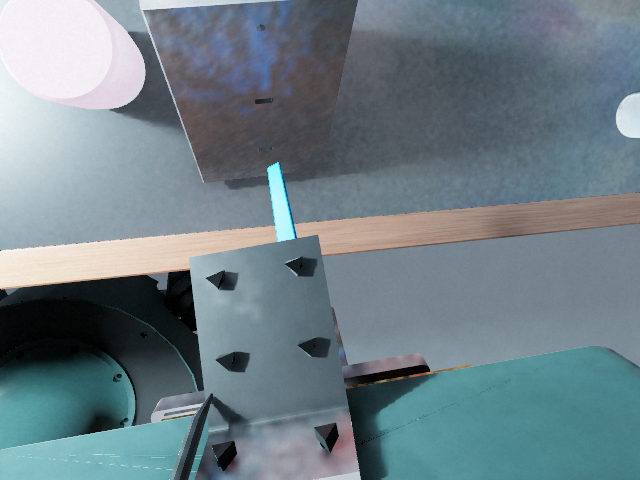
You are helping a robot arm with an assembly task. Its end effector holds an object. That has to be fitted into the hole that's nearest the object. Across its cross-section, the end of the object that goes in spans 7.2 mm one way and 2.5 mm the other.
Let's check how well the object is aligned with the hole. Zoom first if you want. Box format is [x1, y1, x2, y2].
[200, 70, 390, 260]
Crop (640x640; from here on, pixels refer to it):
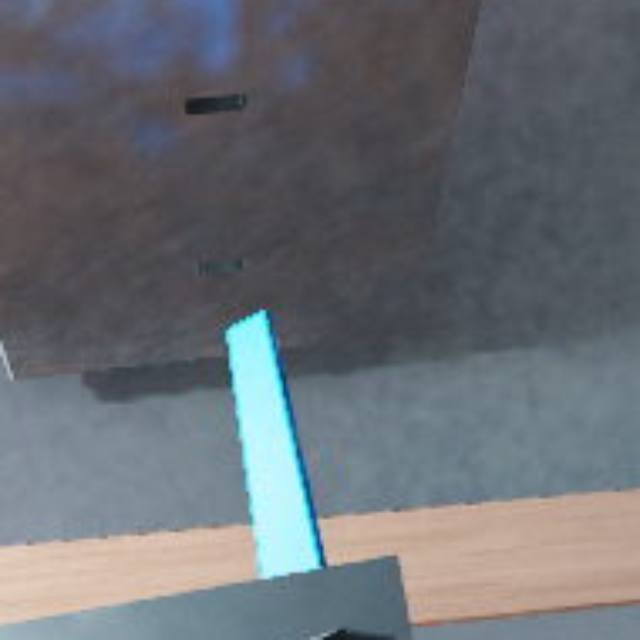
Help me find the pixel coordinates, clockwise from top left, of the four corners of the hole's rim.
(183, 99), (246, 93), (246, 109), (185, 115)
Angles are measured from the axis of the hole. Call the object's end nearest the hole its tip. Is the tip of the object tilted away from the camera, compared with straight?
No
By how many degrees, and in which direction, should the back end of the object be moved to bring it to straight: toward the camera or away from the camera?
6°, toward the camera
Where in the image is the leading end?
(248, 318)
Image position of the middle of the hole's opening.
(215, 104)
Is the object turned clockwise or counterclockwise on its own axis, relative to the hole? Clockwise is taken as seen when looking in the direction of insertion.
Counterclockwise
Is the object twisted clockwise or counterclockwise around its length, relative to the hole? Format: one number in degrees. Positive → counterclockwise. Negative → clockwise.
26
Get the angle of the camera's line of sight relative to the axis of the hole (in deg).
56
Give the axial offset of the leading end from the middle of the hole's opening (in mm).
29.7
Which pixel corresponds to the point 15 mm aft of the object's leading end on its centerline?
(268, 427)
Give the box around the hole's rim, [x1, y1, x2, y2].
[183, 93, 246, 115]
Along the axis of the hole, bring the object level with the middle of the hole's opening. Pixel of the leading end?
(216, 120)
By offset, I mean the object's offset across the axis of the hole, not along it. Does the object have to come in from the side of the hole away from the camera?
Yes
